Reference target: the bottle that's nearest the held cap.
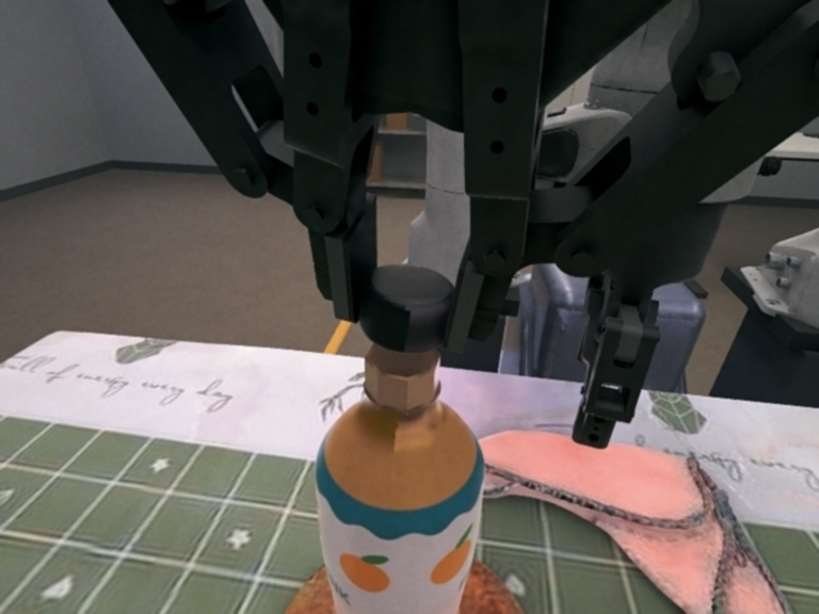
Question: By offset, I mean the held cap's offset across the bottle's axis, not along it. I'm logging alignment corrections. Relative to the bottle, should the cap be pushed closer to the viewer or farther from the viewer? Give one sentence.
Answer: It should be pushed closer to the viewer.
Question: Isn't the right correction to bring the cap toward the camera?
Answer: Yes
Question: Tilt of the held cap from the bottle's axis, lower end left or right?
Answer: left
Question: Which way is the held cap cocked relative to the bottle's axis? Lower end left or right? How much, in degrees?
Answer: left, 6°
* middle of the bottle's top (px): (403,356)
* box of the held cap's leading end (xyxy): [359, 305, 447, 356]
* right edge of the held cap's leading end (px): (447,333)
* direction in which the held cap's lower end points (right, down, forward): [-0.14, 0.84, 0.52]
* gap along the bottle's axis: 5.4 mm
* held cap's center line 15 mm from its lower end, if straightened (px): (404,288)
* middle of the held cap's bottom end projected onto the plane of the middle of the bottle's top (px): (403,342)
